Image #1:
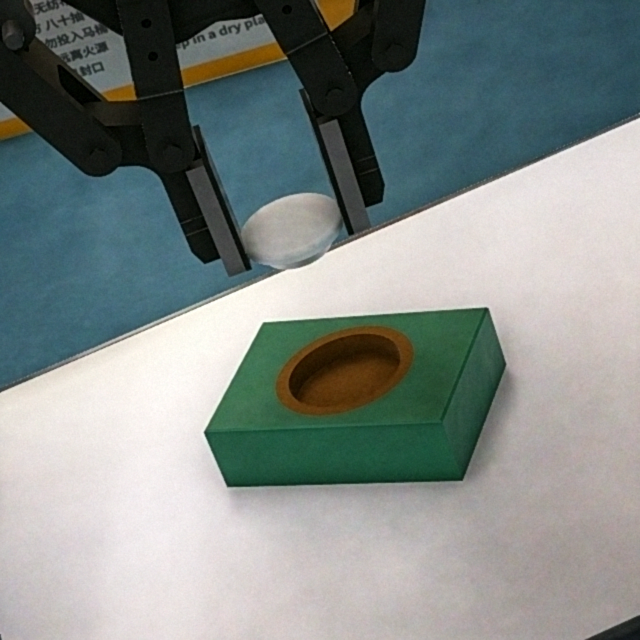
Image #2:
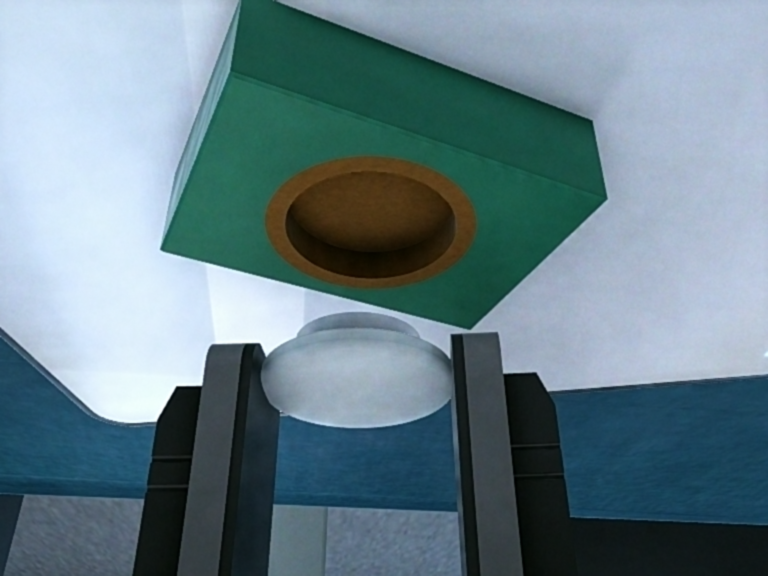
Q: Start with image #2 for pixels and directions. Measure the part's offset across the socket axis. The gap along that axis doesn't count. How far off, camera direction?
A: 14 mm too close to the camera.

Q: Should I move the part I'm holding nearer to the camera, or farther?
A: I should move it farther.

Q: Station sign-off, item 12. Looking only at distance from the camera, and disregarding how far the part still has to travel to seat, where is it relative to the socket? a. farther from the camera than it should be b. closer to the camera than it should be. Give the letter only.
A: b

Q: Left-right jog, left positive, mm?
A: -2 mm

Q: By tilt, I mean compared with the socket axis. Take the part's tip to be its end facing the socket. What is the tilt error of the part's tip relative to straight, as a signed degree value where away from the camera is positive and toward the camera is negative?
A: -3°

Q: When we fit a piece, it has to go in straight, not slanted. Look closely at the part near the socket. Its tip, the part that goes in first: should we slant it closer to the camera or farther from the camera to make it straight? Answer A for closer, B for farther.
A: B

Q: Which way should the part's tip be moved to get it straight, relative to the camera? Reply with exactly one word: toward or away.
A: away
